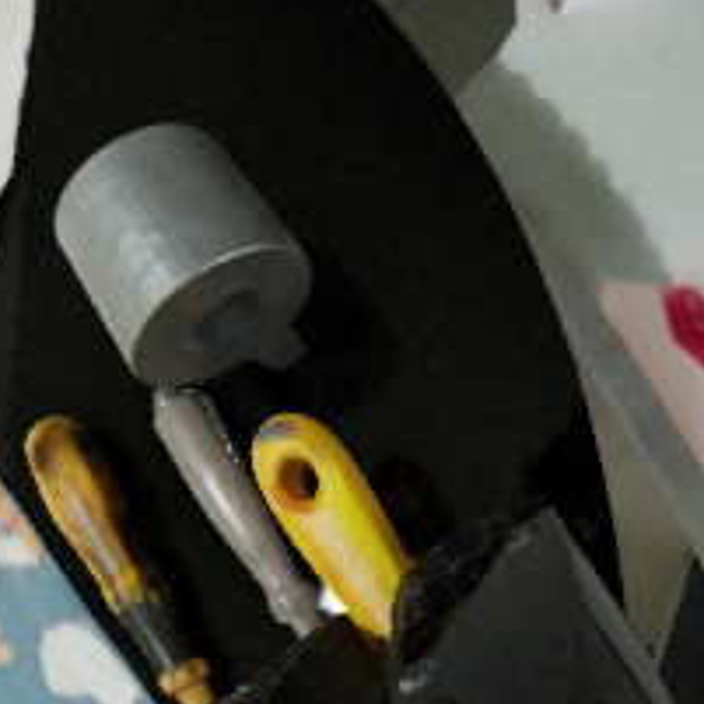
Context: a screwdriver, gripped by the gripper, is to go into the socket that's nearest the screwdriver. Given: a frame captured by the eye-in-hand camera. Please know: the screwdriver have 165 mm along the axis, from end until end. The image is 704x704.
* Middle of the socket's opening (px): [224, 322]
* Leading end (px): [270, 420]
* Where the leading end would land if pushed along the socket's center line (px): [213, 330]
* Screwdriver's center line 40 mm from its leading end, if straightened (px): [371, 580]
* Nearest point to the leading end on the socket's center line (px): [283, 411]
